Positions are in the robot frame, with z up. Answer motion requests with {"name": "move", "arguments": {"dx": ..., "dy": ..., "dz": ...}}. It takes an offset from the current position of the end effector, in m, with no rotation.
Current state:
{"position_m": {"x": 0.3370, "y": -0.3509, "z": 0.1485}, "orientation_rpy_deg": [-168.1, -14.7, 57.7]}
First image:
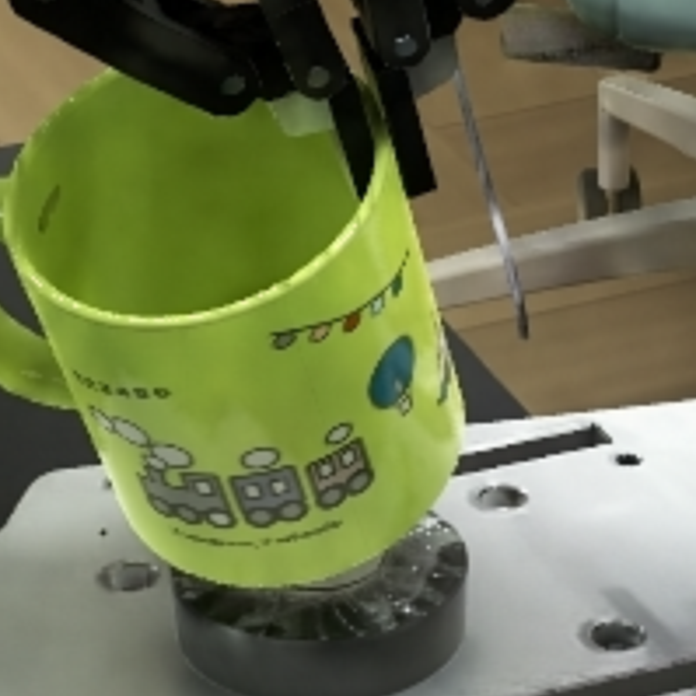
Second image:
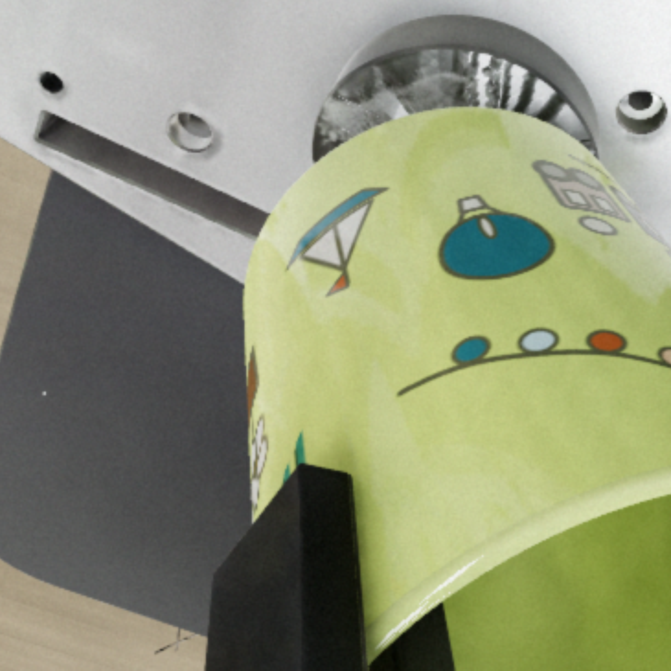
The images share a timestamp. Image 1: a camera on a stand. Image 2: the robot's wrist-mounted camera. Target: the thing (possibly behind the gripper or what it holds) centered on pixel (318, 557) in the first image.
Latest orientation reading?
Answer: [-168.1, -14.7, 57.7]
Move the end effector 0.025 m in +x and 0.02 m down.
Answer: {"name": "move", "arguments": {"dx": 0.0250, "dy": 0.0000, "dz": -0.0200}}
